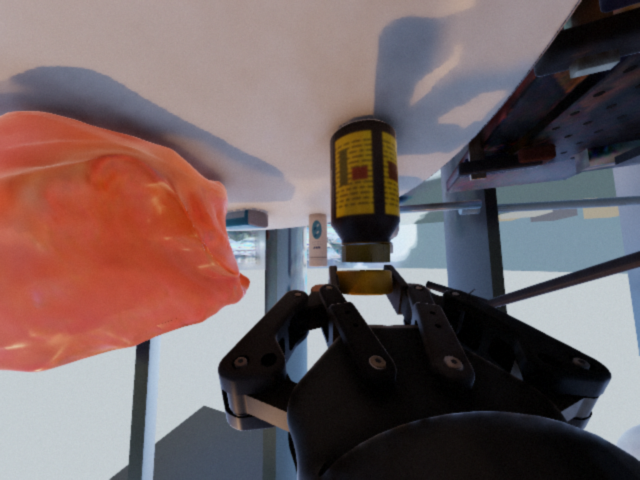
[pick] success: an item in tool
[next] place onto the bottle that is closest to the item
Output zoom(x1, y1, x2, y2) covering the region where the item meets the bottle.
zoom(310, 220, 410, 320)
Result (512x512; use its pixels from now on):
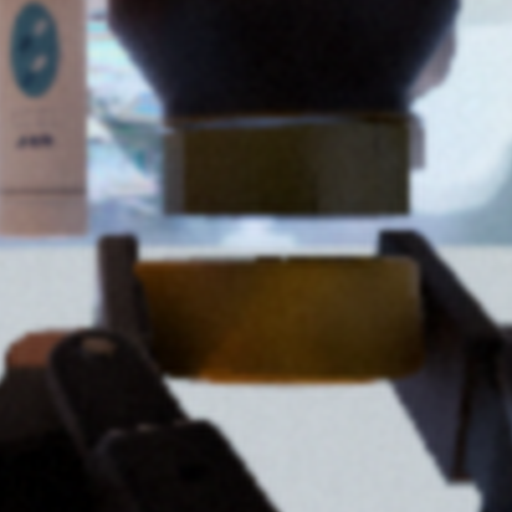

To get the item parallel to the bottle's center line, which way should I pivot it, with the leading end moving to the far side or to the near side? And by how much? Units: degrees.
3 degrees to the near side

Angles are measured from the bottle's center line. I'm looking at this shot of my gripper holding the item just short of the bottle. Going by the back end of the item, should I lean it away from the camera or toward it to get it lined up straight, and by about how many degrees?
Away from the camera, 3°
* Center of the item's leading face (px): (269,256)
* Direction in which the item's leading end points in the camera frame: [0.00, -0.99, 0.14]
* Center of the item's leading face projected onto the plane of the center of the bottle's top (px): (268,216)
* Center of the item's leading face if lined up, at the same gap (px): (285,256)
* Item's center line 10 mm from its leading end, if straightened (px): (271,324)
